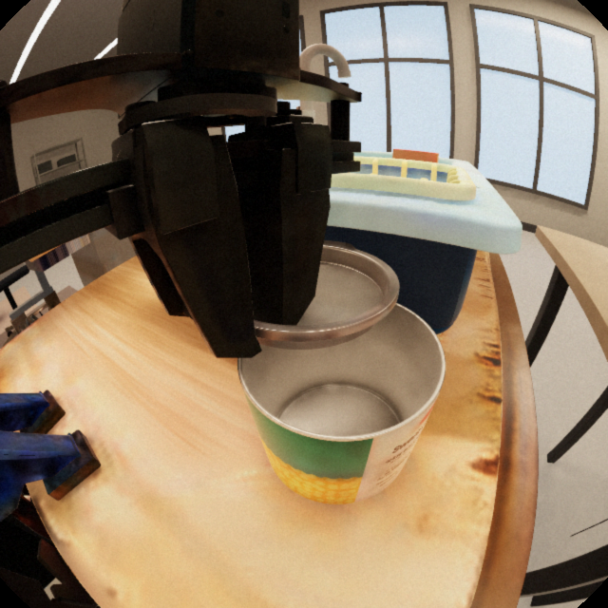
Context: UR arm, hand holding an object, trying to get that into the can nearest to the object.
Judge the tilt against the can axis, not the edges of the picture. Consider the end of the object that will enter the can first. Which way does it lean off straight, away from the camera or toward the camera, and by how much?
Toward the camera, 2°
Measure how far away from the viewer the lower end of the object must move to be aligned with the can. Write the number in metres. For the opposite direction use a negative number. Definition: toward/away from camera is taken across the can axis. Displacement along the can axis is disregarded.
-0.0212
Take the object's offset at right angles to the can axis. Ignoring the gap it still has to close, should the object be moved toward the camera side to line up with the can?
Yes
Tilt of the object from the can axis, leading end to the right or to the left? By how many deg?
2 degrees left
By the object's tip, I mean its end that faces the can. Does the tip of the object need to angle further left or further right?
Further right
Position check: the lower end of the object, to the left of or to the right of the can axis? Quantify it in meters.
0.0114 m left
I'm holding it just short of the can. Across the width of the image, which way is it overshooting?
To the left.
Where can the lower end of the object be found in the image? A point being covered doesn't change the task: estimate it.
[303, 297]
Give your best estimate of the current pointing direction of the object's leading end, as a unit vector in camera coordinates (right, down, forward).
[0.02, 0.85, 0.52]
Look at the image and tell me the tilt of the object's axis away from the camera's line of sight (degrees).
60
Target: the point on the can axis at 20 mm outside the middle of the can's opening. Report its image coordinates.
[343, 285]
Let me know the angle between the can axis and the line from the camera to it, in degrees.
47
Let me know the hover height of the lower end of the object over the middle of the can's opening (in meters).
0.0034
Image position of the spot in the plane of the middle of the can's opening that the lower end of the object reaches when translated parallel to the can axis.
[304, 305]
